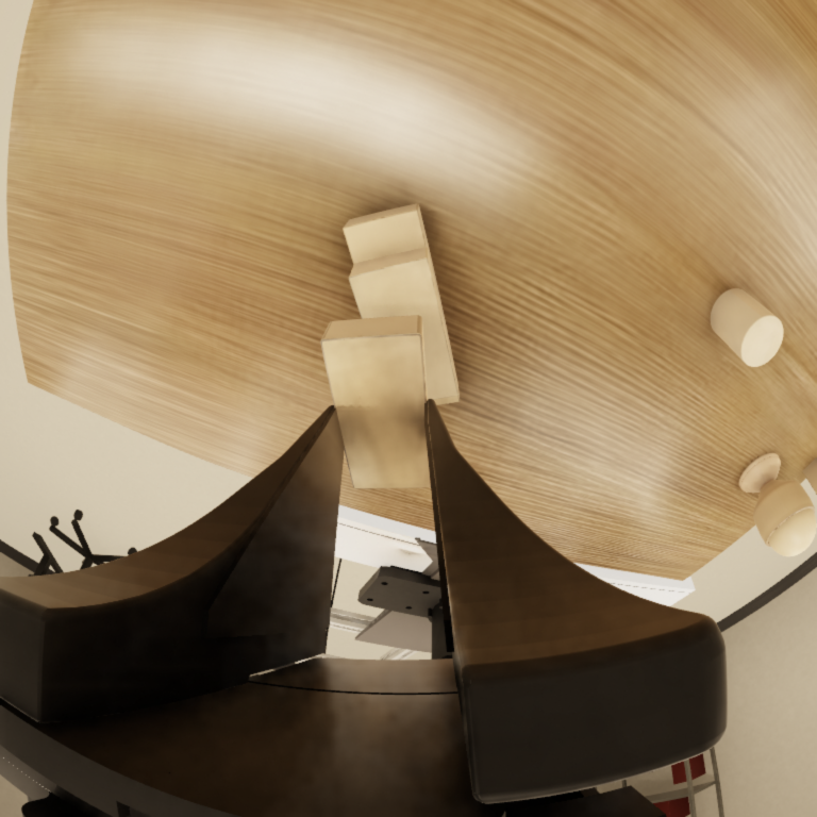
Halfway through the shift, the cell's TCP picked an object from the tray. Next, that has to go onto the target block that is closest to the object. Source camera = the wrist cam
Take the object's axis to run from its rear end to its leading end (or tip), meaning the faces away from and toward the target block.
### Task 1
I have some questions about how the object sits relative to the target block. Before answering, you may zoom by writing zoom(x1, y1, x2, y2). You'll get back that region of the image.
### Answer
zoom(200, 240, 520, 560)
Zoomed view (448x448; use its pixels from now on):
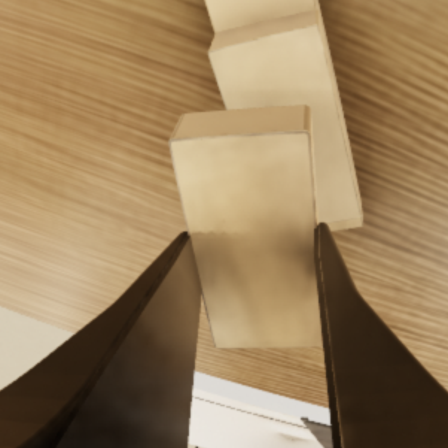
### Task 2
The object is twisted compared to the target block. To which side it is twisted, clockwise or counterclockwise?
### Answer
Clockwise
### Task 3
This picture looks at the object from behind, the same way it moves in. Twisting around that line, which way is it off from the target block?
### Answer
Clockwise.
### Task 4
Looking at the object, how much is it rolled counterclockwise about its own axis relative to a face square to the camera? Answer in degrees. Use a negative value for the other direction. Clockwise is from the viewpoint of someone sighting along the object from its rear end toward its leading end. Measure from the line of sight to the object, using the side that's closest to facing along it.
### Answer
+14
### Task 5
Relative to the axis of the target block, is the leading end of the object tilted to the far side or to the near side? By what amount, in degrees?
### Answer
5° to the far side
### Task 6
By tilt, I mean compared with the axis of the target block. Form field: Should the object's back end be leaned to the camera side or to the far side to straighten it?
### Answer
The back end should be leaned 5° to the far side.
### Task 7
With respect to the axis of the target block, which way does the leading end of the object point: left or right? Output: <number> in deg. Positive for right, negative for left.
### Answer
0
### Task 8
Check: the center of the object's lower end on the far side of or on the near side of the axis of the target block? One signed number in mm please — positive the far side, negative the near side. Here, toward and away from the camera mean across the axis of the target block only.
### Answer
+10.1
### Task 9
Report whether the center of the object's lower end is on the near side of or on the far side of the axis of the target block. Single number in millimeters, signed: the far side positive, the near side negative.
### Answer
+10.1
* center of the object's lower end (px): (259, 222)
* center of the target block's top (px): (290, 140)
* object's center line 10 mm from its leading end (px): (255, 245)
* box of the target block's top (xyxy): [204, 23, 362, 234]
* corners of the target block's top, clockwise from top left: (204, 49), (319, 23), (362, 218), (266, 234)
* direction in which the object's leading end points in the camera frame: [0.04, -0.56, 0.83]
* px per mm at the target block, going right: 3.6
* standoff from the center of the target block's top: 25.1 mm
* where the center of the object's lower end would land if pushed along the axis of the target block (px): (266, 168)
